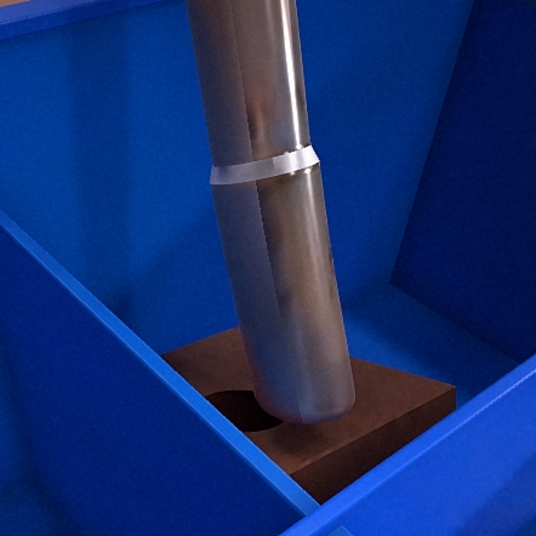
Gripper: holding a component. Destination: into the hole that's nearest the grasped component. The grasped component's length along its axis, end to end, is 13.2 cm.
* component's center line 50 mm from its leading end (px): (260, 134)
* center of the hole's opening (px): (239, 409)
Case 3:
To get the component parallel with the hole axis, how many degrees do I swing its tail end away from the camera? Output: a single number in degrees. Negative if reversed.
1
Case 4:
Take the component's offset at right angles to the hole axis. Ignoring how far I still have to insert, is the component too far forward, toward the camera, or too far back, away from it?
It's too far forward.
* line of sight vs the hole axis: 64 degrees
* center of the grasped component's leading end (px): (304, 405)
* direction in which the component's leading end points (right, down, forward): [0.23, 0.90, 0.37]
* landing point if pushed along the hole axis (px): (307, 437)
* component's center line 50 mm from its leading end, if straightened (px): (279, 130)
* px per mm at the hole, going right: 4.5
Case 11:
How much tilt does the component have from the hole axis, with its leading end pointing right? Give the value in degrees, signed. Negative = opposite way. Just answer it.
4
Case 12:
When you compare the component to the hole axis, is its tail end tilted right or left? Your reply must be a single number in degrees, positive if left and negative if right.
4
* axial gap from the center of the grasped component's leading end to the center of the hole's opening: 7.1 mm
